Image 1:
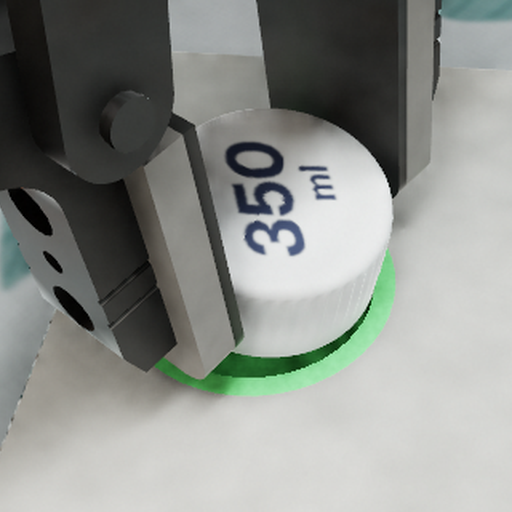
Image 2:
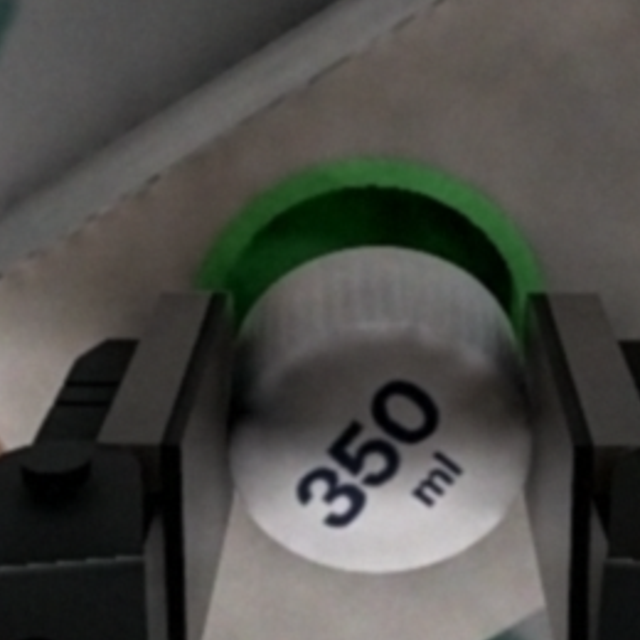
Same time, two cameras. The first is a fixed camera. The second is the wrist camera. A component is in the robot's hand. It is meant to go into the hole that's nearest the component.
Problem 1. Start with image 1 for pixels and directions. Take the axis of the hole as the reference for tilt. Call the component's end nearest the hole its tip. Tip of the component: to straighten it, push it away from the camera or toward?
Toward

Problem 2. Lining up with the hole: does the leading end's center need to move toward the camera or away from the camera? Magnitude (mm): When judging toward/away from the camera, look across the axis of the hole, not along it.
1 mm away

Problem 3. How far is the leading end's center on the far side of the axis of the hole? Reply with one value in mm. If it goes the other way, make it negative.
-1

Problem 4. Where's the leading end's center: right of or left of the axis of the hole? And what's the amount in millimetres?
2 mm right

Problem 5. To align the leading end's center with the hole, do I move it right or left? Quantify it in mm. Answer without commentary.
2 mm left

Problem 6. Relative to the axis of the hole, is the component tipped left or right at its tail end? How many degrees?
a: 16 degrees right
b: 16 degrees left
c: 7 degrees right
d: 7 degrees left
c

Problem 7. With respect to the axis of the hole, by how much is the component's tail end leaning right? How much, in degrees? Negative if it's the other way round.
7
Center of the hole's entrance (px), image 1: [255, 280]
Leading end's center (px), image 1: [265, 260]
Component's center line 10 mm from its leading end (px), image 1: [271, 215]
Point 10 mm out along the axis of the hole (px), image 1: [249, 230]
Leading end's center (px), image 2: [375, 369]
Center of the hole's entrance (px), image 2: [369, 332]
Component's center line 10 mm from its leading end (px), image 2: [379, 429]
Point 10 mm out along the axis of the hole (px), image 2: [373, 372]
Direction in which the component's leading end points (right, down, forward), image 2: [-0.04, -0.41, 0.91]
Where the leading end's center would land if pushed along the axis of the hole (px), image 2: [373, 349]
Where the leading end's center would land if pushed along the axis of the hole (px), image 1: [267, 285]

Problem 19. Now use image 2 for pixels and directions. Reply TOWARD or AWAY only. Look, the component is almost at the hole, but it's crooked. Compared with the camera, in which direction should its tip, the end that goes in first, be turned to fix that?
AWAY

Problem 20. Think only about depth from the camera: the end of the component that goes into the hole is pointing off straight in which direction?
Toward the camera
